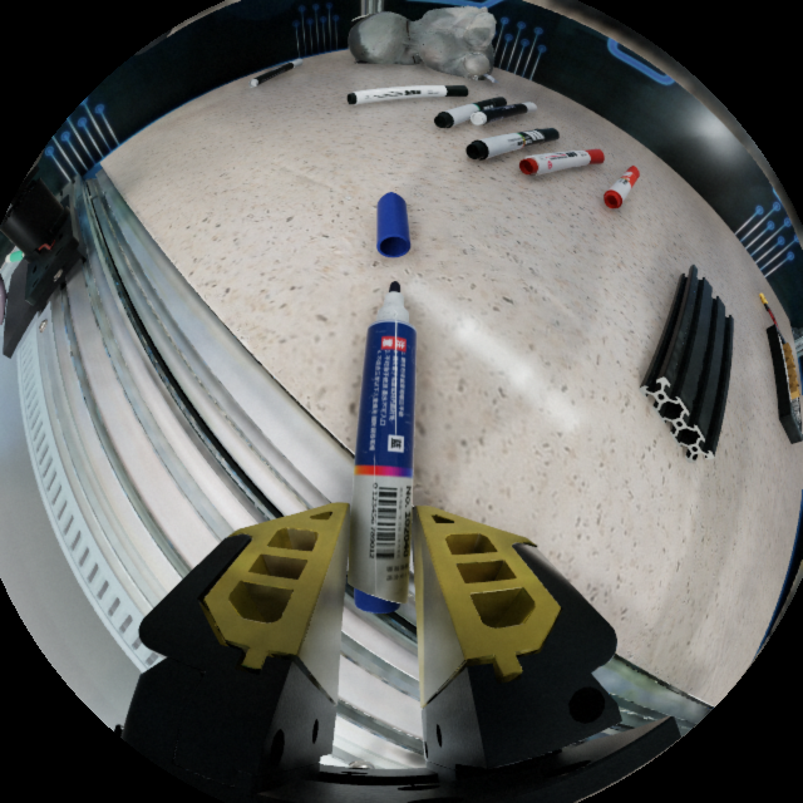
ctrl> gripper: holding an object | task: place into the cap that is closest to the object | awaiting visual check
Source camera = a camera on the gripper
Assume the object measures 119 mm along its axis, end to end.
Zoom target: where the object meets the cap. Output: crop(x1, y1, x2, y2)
crop(320, 220, 460, 360)
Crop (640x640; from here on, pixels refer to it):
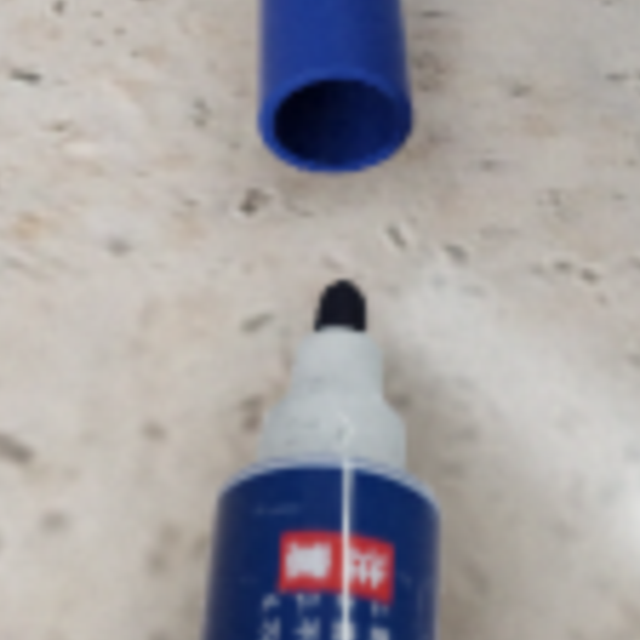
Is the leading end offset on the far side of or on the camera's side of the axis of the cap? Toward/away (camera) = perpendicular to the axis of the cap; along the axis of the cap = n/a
Camera's side
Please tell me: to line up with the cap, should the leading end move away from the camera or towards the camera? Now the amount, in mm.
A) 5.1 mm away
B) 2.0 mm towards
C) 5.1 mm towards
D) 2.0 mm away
D
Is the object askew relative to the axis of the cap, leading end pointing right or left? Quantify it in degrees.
Right, 5.5°
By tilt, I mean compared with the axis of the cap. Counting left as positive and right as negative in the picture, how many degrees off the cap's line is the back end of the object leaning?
5.5°
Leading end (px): (343, 283)
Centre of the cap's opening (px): (336, 123)
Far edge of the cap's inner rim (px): (338, 165)
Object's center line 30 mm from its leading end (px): (323, 580)
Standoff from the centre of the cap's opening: 22.7 mm
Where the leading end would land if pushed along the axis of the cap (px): (334, 109)
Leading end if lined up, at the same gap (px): (345, 297)
